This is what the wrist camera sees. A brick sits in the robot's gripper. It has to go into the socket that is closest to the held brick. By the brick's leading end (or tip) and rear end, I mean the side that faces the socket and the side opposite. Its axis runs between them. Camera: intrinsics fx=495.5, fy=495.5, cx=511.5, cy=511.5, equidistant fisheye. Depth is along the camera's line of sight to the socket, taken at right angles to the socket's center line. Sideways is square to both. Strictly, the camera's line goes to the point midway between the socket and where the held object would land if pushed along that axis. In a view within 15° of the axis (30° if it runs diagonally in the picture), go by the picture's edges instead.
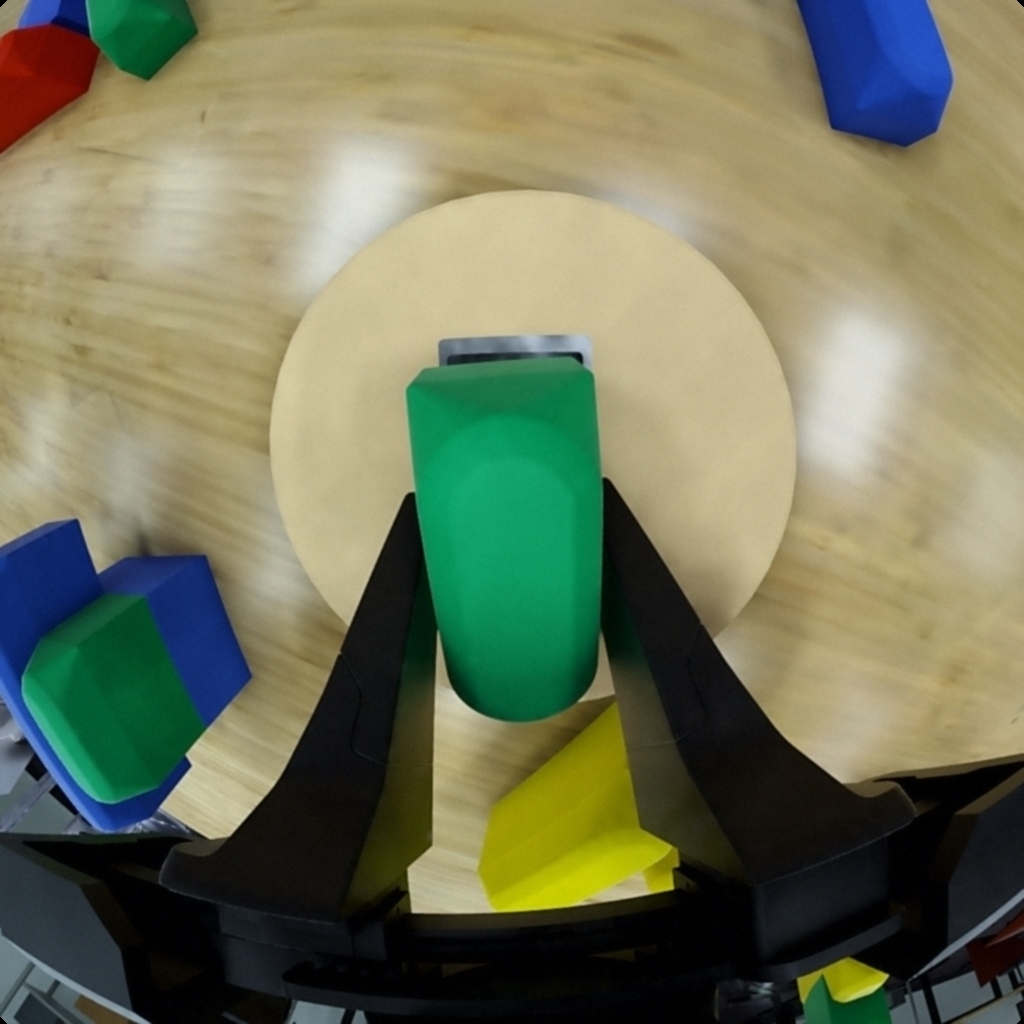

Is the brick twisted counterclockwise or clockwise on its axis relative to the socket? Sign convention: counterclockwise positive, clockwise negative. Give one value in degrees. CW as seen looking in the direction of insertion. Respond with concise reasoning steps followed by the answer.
Across its leading end, its midline runs from [437, 512] to [579, 500]
Matched to the socket, that would run from [437, 509] to [579, 502]
So it's rolled about 2° counterclockwise
=> 2
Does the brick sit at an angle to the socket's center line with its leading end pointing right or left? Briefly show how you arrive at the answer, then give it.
Leading end at [508, 506]
30 mm back along its center line: [515, 579]
If it were straight, that would be at [482, 565]
The difference has a component of 36.5 px right
At about 5.99 px/mm, that's 36.5 / 5.99 = 6.1 mm
Its rear end leans asin(6.1 / 30) = 12° that way, so its leading end points left
=> Left
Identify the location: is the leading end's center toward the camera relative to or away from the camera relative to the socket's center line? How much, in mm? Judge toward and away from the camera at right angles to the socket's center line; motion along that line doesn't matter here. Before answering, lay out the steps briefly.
Leading end at [508, 506], socket at [517, 482]
Gap along the axis ≈ 17.6 mm
Pushed straight in, it lands at [518, 483]
Its miss has a component of 0.5 px away from the camera
Scale that way ≈ 3.73 px/mm
Offset = 0.5 / 3.73 = 0.1 mm
=> Away, 0.1 mm
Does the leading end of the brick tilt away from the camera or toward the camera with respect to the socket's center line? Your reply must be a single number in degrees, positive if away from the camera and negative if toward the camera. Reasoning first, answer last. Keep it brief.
Leading end at [508, 506]
30 mm back along its center line: [515, 579]
If it were straight, that would be at [482, 565]
The difference has a component of 1.7 px away from the camera
At about 5.27 px/mm, that's 1.7 / 5.27 = 0.3 mm
Its rear end leans asin(0.3 / 30) = 1° that way, so its leading end points toward the camera
=> -1
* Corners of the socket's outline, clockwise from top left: [446, 354], [583, 351], [579, 598], [461, 593]
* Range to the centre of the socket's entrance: 12.6 cm
